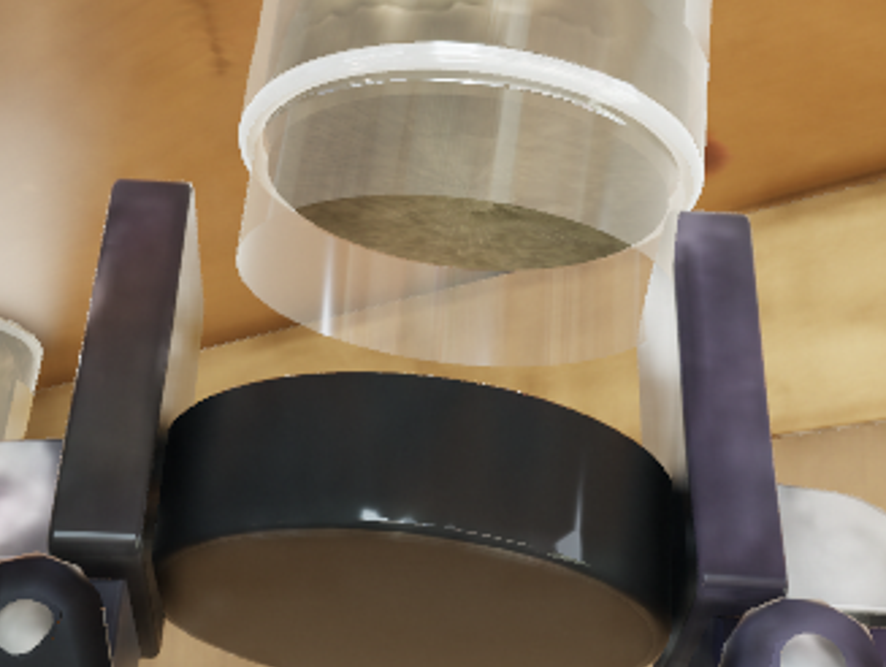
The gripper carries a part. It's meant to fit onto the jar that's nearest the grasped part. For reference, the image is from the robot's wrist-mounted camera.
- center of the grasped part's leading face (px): [416, 482]
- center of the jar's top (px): [465, 190]
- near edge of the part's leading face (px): [426, 372]
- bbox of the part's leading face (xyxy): [162, 369, 676, 571]
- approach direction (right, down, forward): [0.12, -0.90, 0.41]
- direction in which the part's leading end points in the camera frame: [0.11, -0.85, 0.51]

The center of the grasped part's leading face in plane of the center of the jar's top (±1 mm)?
no
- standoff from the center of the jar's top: 27.5 mm
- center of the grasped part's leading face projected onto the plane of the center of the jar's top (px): [448, 198]

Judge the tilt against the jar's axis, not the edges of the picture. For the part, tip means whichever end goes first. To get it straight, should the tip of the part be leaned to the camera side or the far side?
Lean it 6° to the camera side.

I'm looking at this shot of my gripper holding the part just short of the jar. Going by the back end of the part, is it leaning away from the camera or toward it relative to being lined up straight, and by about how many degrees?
Toward the camera, 6°

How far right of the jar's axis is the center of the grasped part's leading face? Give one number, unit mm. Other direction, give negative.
-1.5

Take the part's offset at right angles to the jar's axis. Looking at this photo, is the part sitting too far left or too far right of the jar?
It's sitting too far left.

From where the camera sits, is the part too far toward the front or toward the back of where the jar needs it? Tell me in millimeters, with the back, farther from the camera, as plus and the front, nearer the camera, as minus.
+2.0 mm

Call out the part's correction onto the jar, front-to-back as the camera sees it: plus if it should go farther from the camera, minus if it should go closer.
-2.0 mm
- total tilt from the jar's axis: 7 degrees
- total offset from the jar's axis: 2.5 mm
